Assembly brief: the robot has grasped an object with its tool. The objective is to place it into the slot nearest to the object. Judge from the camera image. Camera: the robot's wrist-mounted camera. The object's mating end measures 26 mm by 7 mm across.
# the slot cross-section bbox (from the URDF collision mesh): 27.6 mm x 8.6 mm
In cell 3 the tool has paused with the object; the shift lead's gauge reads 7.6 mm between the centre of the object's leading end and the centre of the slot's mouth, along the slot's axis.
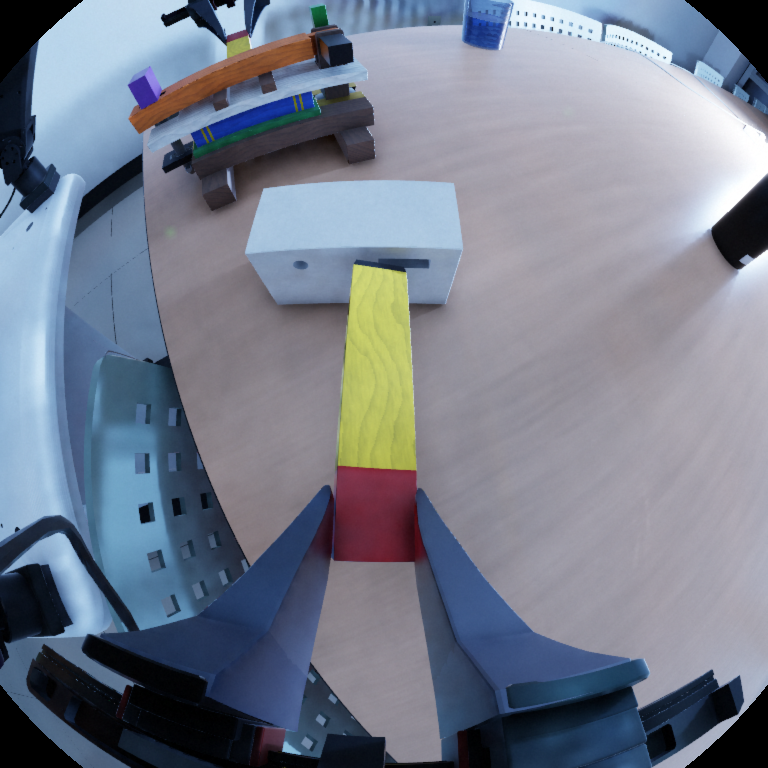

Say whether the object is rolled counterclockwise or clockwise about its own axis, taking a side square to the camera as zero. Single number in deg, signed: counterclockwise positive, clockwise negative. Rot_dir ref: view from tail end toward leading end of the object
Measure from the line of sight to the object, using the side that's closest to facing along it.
-10
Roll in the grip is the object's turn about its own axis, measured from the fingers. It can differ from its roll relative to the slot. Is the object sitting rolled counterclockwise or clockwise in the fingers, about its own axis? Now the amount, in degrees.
13 degrees clockwise
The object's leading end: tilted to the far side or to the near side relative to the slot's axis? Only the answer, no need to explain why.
Far side
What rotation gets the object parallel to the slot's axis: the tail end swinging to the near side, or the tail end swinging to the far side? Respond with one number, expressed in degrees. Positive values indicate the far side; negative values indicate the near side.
13
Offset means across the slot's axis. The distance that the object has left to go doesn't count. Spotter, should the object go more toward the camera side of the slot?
No
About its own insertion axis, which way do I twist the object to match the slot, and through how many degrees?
Counterclockwise, through 12 degrees.
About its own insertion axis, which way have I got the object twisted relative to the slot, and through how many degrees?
Clockwise, through 12 degrees.
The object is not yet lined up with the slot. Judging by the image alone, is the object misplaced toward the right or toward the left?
Toward the left
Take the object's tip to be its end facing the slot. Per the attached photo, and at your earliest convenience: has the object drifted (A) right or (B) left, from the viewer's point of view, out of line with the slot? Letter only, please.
B
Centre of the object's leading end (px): (380, 263)
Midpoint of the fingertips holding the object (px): (376, 503)
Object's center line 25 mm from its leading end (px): (378, 301)
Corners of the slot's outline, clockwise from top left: (377, 258), (430, 259), (429, 268), (378, 267)
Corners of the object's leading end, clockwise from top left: (355, 258), (404, 266), (403, 268), (355, 261)
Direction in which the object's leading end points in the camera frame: [0.02, -0.89, 0.45]
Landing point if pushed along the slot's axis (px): (380, 251)
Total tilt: 13 degrees
